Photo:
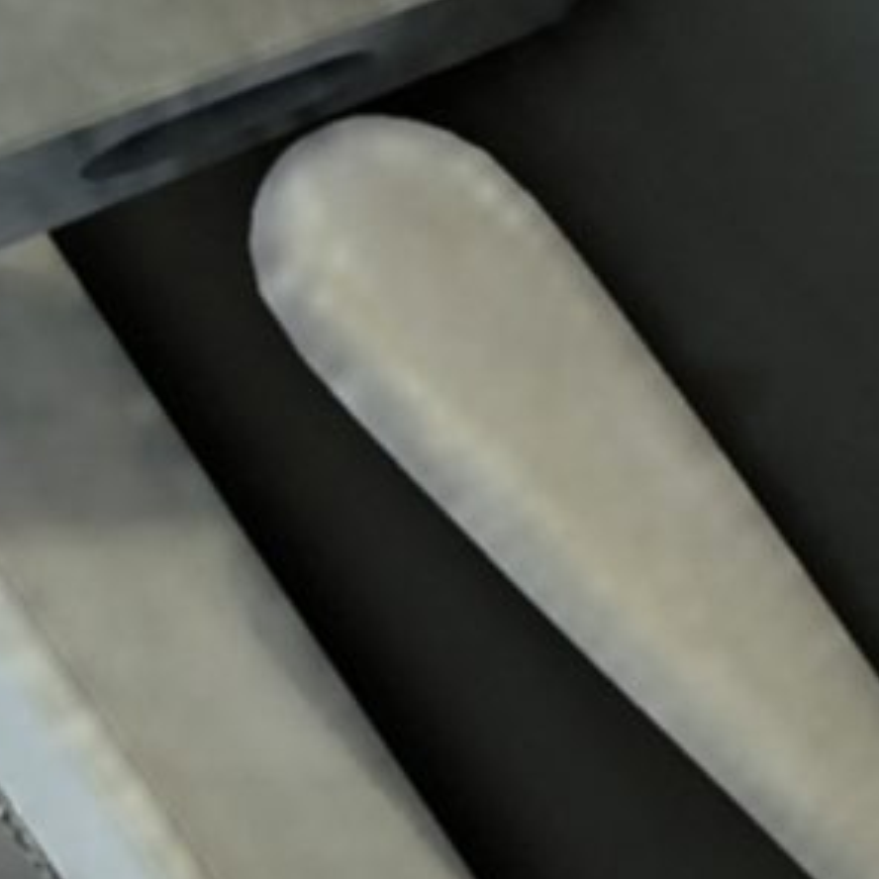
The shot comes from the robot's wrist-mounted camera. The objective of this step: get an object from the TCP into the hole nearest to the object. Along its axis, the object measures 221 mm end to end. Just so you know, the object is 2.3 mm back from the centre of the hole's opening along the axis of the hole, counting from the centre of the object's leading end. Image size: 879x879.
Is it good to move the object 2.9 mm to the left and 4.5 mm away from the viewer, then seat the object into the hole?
No. That move goes the wrong way. Tilt the object's back end 6° to the left and 2° away from the viewer, pivoting on its leading end. Shift the object 2.9 mm to the left and 4.5 mm toward the viewer. Then push it straight in.
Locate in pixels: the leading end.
(311,135)
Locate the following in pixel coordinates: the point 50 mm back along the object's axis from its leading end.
(785,700)
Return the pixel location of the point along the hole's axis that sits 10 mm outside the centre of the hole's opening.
(328,240)
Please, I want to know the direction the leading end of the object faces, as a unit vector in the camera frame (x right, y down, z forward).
[-0.64, -0.76, 0.02]
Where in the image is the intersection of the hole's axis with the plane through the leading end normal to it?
(261,140)
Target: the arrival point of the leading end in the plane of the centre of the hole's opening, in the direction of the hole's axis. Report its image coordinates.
(292,108)
